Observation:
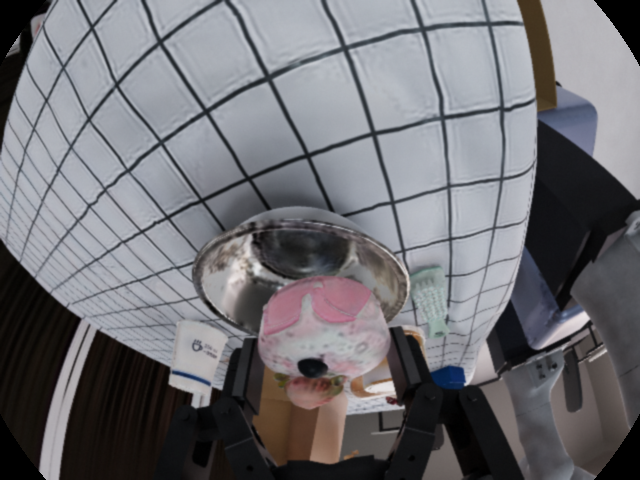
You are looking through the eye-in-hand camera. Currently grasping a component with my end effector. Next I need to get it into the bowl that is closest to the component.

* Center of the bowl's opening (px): (299, 305)
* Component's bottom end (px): (324, 309)
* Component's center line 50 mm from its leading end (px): (330, 390)
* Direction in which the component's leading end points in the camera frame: [-0.05, -0.64, 0.77]
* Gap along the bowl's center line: 3.7 mm
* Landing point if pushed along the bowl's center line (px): (324, 304)
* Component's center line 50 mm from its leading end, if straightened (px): (323, 392)

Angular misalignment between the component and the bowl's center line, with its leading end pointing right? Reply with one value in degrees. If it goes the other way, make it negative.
-4

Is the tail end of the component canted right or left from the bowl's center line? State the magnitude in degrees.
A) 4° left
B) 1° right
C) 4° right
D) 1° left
C

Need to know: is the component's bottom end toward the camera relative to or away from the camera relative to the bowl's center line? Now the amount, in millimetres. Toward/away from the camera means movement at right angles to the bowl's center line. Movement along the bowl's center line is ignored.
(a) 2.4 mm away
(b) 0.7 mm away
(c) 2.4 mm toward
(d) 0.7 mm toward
c

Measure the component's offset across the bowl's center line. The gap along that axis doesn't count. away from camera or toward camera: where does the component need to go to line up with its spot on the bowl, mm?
away from camera, 2.4 mm

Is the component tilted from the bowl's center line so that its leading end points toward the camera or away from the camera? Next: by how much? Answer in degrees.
Away, 5°
